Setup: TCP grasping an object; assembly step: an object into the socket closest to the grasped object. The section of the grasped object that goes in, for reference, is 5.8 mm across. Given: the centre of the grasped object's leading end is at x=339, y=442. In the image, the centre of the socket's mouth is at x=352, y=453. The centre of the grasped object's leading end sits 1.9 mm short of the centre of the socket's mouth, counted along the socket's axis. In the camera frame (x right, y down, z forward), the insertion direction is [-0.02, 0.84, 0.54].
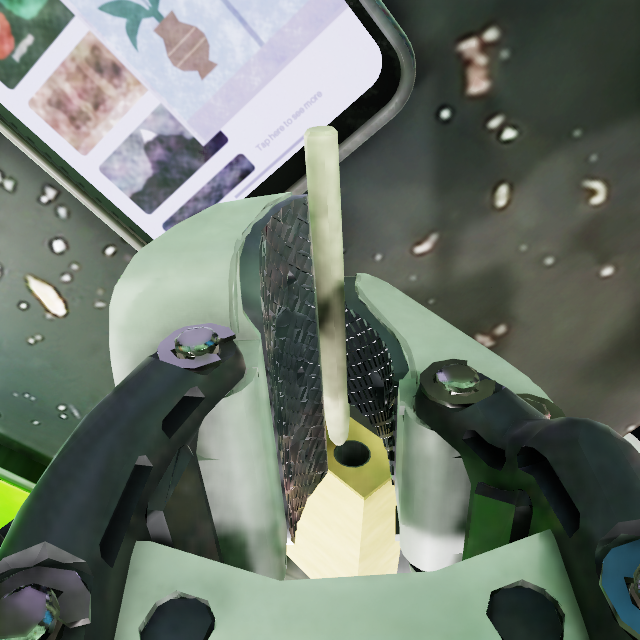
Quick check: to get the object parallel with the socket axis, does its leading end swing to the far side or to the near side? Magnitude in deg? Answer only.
2.1° to the far side
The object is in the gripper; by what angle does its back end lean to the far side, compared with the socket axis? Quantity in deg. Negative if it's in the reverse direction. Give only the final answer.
2.1
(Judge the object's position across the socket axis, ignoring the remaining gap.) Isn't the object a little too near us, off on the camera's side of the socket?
No
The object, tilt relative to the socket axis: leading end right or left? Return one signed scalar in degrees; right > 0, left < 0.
4.9
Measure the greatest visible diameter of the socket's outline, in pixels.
34
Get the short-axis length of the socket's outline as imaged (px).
25
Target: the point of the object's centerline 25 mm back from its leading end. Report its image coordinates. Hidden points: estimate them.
x=333, y=354
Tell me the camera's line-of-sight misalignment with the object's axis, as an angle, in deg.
47.9
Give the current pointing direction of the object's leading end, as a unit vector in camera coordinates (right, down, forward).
[0.06, 0.86, 0.51]
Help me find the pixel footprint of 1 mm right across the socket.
4.3
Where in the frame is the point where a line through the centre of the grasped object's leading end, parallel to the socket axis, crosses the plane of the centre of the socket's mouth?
x=338, y=448
